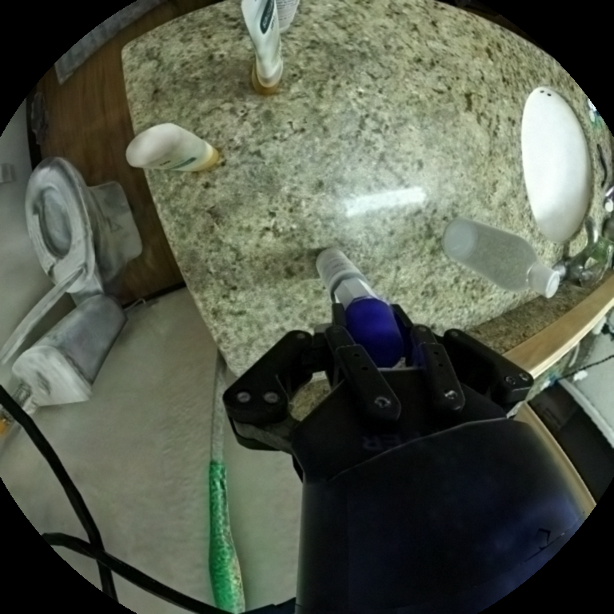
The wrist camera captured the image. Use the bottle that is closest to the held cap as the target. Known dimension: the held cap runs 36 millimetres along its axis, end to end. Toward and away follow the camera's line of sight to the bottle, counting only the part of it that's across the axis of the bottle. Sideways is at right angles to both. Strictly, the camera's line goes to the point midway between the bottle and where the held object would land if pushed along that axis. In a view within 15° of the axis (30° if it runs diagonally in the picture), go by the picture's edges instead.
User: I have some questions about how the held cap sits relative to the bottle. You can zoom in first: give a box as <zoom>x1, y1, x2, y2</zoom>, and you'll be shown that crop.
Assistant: <zoom>310, 260, 420, 370</zoom>
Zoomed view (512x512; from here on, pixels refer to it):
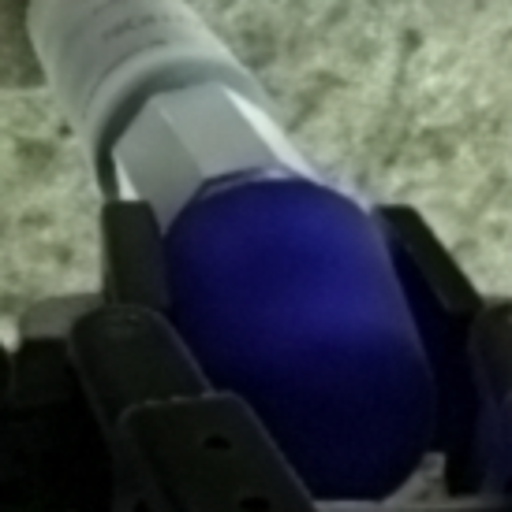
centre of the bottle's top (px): (250, 249)

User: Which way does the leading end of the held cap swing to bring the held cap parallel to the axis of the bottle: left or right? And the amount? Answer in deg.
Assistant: 11° left

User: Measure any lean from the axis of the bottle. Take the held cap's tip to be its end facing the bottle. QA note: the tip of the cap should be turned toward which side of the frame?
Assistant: Left
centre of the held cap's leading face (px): (266, 283)
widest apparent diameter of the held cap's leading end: 246 px
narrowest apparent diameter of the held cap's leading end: 192 px
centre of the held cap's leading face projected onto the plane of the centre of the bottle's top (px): (241, 243)
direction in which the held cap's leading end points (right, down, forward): [0.05, -0.56, 0.83]

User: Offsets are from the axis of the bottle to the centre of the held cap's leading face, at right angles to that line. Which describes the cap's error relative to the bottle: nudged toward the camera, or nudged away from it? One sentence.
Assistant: It's nudged toward the camera.

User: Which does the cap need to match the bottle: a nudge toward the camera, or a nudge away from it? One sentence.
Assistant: It needs a nudge away from the camera.
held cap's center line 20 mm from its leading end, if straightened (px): (316, 362)
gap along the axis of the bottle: 11.9 mm
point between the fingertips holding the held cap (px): (253, 260)
